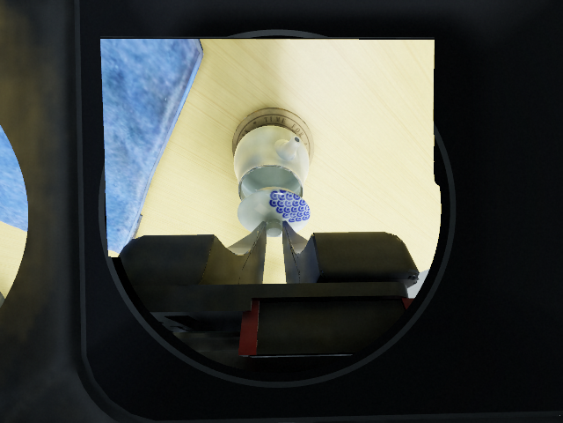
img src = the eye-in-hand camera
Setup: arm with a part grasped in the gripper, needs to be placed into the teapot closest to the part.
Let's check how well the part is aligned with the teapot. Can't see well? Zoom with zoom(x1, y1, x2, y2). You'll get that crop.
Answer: zoom(210, 130, 340, 260)
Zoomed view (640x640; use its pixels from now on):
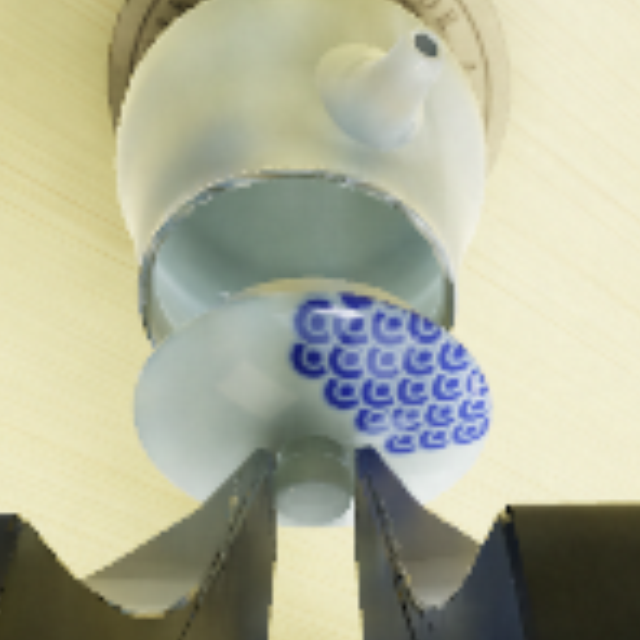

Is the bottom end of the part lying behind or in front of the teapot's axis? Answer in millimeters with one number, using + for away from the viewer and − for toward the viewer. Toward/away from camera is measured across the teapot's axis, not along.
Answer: 3.4

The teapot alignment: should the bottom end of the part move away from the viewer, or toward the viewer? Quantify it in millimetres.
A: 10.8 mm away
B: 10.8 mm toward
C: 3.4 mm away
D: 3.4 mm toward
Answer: D

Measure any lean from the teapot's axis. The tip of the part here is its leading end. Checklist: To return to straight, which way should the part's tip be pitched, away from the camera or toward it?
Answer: The tip should be pitched 5° away from the camera.

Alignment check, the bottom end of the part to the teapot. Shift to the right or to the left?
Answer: Left

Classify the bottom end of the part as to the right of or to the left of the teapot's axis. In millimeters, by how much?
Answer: 3.2 mm right

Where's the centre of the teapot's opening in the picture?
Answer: (298, 312)

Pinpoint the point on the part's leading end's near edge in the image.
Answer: (317, 273)

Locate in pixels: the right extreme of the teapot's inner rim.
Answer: (447, 316)

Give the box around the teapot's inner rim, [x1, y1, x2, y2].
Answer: [148, 179, 446, 417]

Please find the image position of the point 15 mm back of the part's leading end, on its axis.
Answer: (313, 443)

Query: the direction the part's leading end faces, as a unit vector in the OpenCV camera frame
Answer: [-0.01, -0.75, 0.66]
